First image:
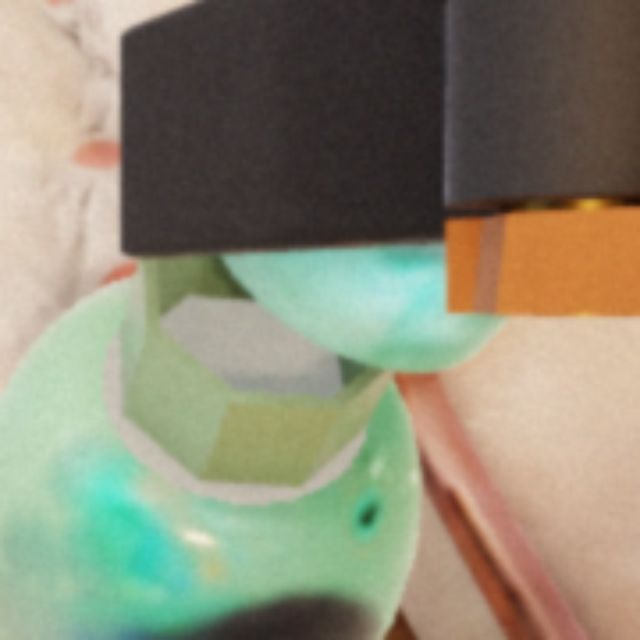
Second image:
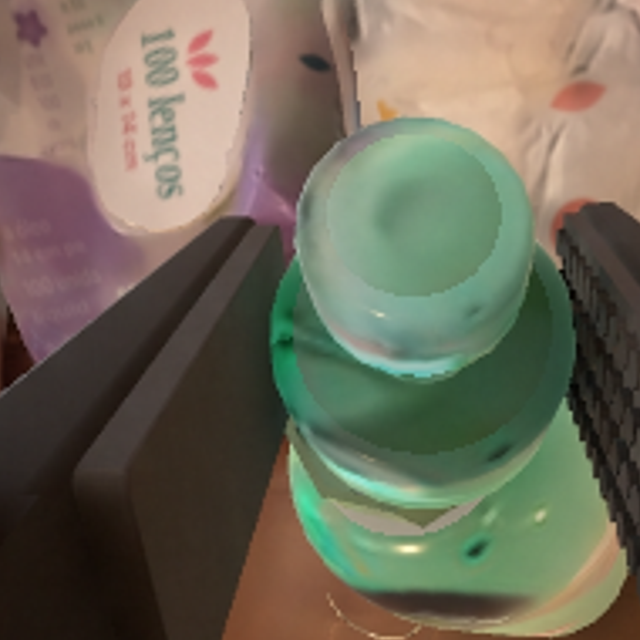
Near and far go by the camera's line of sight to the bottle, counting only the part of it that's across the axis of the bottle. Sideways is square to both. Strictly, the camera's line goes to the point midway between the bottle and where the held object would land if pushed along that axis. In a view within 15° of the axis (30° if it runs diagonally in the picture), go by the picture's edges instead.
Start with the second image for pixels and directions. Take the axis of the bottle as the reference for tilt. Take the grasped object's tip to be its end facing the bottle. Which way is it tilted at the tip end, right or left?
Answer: left
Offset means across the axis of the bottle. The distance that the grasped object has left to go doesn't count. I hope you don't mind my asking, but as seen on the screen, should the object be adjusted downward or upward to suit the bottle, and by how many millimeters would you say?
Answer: Downward, 2.2 mm
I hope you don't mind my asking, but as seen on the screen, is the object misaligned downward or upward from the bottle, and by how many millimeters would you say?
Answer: Upward, 2.2 mm
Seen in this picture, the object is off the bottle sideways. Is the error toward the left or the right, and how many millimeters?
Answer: Toward the right, 7.6 mm
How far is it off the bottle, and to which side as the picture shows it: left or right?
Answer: 7.6 mm to the right
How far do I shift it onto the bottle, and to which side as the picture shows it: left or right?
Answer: 7.6 mm to the left
